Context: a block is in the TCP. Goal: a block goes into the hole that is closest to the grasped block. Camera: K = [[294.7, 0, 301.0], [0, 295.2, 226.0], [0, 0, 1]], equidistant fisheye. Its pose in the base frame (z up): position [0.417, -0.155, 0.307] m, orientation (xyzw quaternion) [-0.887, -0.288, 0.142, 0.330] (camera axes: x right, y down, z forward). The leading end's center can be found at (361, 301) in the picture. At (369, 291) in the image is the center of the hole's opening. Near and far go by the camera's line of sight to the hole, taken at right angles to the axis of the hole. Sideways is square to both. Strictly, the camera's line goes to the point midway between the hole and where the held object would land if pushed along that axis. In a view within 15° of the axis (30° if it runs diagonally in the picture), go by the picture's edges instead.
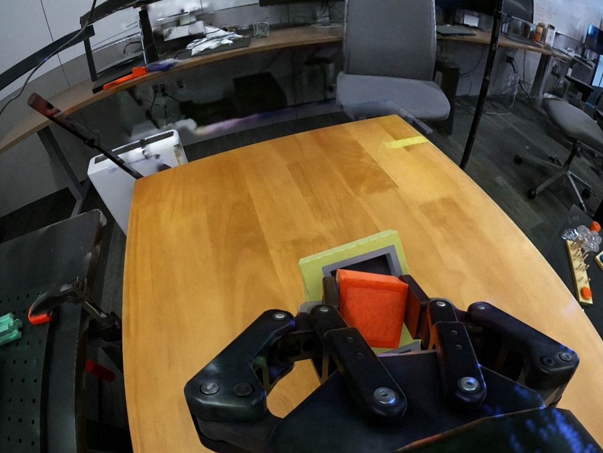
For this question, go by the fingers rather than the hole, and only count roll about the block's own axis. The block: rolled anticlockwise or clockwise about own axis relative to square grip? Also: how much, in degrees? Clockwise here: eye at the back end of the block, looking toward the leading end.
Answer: Clockwise, 7 degrees
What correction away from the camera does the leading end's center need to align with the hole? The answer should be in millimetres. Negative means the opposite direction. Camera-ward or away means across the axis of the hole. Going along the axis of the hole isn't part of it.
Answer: -0.1
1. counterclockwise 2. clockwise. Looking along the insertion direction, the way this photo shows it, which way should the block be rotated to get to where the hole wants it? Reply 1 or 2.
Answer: 1
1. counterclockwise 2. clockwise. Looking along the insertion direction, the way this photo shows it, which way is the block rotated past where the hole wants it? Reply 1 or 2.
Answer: 2
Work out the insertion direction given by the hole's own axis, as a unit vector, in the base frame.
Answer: [-0.41, 0.56, -0.72]
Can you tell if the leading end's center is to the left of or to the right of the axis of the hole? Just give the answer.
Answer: Left
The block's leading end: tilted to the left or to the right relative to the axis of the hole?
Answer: Left
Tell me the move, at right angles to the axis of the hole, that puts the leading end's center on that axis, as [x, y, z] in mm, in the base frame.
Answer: [3.5, 5.8, 2.5]
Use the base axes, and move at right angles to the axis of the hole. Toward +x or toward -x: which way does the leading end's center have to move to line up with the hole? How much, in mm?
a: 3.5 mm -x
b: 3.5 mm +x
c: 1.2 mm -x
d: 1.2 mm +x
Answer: b
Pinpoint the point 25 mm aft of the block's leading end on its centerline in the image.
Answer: (370, 313)
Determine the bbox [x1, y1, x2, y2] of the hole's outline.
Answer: [329, 251, 405, 329]
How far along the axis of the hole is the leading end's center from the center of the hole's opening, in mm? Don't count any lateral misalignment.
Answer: 11.1 mm
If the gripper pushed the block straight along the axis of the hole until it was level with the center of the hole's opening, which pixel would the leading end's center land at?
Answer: (359, 297)
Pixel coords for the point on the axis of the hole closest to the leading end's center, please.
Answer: (372, 295)
